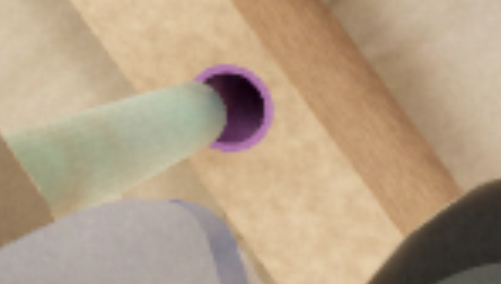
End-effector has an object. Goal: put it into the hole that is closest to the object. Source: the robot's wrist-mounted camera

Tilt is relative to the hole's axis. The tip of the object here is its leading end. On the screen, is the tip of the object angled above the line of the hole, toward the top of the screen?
No
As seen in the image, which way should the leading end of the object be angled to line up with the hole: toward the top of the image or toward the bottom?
top
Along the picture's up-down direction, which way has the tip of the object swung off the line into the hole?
Downward
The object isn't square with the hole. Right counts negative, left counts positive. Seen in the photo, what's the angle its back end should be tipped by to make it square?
2°
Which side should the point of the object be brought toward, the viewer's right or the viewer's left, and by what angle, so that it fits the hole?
The viewer's right, 2°
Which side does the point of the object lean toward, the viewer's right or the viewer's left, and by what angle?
The viewer's left, 2°
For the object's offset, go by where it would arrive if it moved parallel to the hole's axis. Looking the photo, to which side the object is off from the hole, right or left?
Left
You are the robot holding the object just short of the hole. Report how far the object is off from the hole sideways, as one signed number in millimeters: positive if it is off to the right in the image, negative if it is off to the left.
-3.6 mm
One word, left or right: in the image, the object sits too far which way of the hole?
left
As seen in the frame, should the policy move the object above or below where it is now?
Above
